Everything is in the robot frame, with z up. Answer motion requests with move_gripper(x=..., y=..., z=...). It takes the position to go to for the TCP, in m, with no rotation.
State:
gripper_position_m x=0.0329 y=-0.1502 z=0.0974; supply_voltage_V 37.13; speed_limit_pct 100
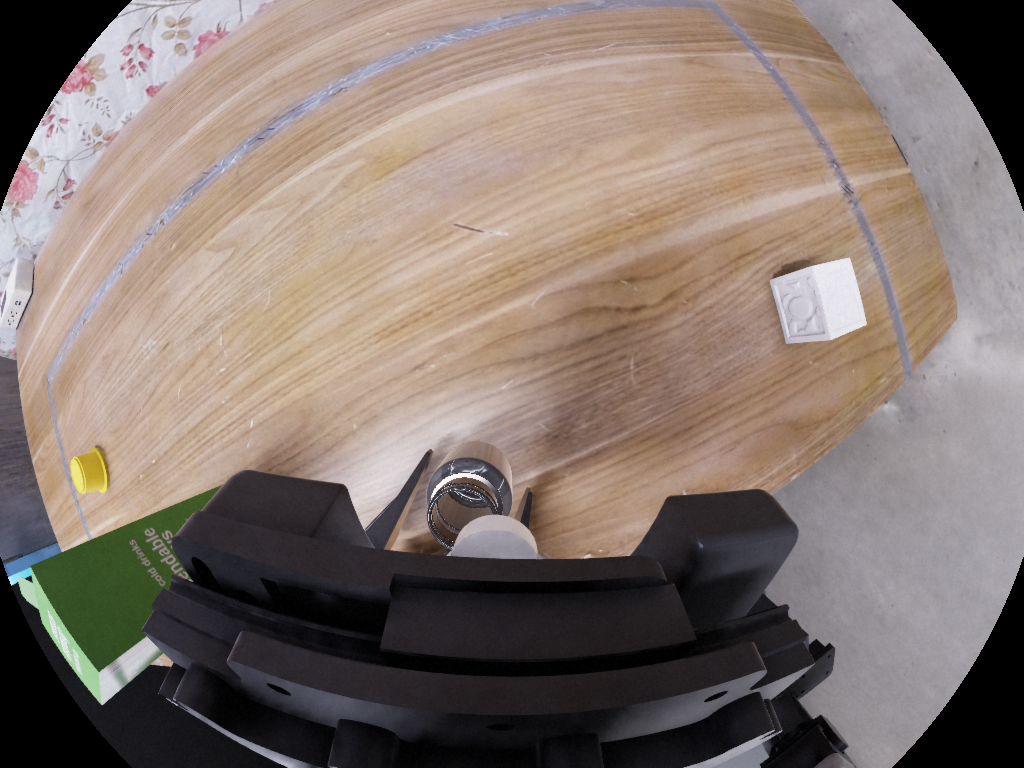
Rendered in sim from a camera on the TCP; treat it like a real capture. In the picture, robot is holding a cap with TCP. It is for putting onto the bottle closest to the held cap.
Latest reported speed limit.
100%
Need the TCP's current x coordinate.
0.0329 m
